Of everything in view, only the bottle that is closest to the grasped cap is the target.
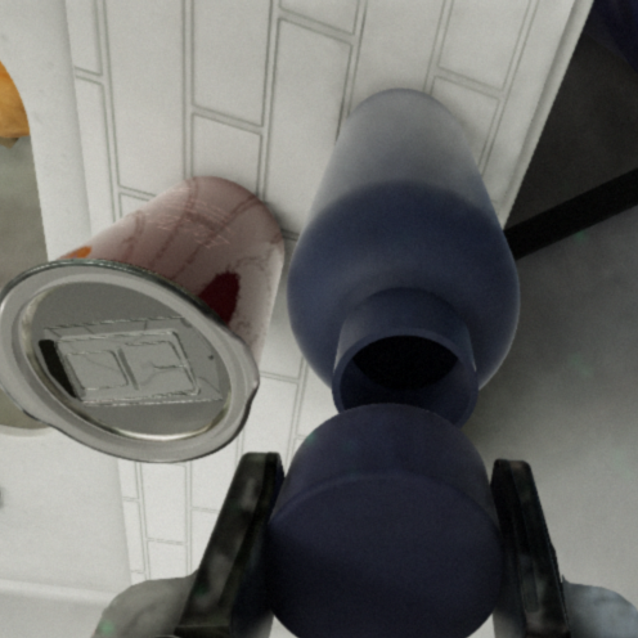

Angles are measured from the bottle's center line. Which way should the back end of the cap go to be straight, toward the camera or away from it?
Away from the camera, by 13°.
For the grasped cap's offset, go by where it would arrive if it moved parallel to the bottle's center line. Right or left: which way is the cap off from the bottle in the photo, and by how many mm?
Left, 3.6 mm
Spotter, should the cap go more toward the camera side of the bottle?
Yes
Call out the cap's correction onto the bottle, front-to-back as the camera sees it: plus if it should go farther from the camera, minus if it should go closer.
-4.7 mm
